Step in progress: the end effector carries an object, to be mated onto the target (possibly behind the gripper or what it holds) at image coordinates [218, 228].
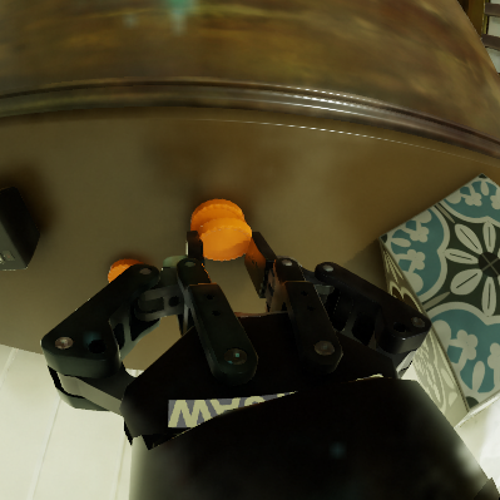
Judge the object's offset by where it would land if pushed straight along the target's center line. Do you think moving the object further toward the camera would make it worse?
No
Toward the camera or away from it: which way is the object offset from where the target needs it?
Away
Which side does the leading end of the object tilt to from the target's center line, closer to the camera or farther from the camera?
closer
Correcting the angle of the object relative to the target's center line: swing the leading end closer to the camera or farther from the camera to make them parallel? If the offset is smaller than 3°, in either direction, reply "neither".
farther
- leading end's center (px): (223, 235)
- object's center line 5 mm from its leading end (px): (224, 242)
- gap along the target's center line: 5.2 mm
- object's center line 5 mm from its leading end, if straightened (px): (224, 241)
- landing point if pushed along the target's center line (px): (223, 230)
